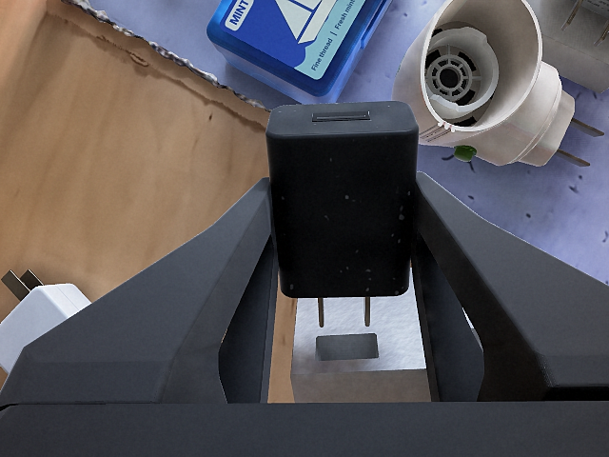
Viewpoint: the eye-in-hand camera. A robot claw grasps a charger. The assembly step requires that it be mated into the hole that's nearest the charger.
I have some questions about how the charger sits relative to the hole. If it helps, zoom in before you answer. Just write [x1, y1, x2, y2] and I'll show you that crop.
[210, 130, 480, 400]
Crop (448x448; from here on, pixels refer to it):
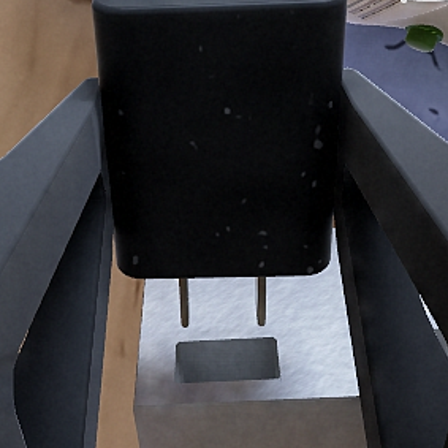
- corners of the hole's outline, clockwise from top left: [175, 341], [276, 336], [280, 378], [174, 383]
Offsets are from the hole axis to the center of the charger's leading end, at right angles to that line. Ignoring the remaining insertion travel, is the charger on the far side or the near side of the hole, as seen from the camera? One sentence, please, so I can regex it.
It is on the near side.
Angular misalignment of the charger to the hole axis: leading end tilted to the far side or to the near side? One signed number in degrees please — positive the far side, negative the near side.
+1
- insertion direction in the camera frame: [0.11, 0.85, 0.52]
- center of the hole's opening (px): [226, 359]
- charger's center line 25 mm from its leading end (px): [220, 192]
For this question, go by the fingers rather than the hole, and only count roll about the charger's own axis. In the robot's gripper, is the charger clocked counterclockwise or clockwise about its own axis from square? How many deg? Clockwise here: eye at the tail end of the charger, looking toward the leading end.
1° counterclockwise
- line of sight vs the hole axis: 46°
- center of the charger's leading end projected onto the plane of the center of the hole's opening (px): [227, 362]
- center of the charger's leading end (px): [222, 315]
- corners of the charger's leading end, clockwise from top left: [181, 304], [263, 302], [265, 327], [181, 329]
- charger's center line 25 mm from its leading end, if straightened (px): [211, 192]
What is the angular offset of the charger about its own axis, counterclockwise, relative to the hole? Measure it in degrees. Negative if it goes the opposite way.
+1
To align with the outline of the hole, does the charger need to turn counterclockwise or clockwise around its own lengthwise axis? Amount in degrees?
1° clockwise
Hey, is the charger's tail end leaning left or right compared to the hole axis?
right
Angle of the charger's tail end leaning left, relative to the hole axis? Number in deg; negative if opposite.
-3
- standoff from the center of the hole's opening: 11 mm
